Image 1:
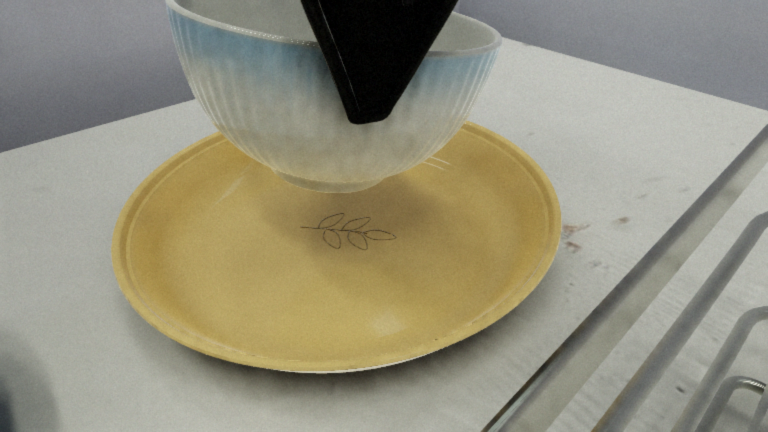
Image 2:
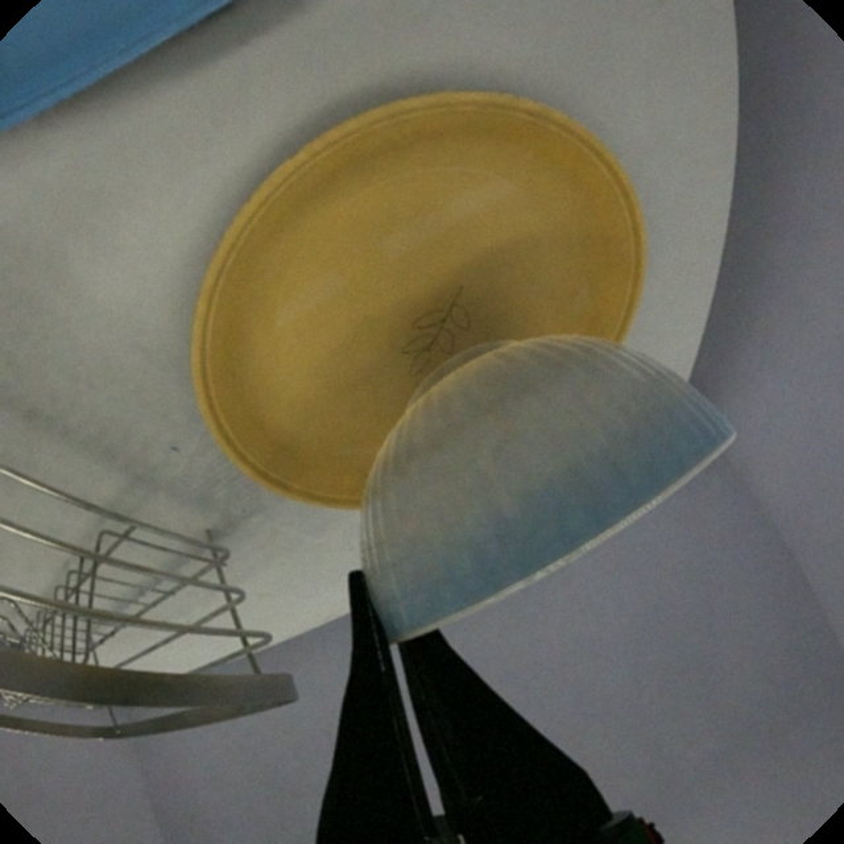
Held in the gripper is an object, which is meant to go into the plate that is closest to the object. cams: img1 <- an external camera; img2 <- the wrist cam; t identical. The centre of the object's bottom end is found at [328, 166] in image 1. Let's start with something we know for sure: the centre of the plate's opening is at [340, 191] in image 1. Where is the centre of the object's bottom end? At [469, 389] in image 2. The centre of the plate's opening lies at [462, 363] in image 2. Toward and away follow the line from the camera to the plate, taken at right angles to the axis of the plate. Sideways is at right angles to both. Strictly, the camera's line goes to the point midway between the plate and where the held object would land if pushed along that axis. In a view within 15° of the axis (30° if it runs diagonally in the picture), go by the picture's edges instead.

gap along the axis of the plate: 18.2 mm
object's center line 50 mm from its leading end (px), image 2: [546, 516]
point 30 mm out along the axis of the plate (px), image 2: [501, 417]

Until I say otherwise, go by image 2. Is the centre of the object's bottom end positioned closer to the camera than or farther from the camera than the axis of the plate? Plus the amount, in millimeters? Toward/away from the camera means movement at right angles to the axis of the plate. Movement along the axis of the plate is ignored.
closer, 7.9 mm

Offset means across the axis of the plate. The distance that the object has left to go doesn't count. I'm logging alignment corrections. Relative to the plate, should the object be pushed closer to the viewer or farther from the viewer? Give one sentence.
It should be pushed farther from the viewer.
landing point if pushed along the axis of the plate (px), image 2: [447, 357]
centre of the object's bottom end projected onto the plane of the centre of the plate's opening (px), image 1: [332, 201]
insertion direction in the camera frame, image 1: [0.03, 0.81, 0.59]
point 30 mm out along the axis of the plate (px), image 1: [334, 132]

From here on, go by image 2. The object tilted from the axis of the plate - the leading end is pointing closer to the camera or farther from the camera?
closer

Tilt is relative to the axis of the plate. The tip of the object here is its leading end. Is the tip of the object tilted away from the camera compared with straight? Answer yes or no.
no
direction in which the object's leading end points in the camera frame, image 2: [-0.42, -0.79, 0.44]
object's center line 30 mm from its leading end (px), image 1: [334, 98]

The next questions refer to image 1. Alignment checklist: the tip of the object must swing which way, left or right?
right

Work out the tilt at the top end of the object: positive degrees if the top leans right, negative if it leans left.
+9.6°

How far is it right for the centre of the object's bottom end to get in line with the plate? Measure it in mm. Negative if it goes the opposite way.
4.1

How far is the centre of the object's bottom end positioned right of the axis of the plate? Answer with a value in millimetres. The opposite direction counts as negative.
-4.1
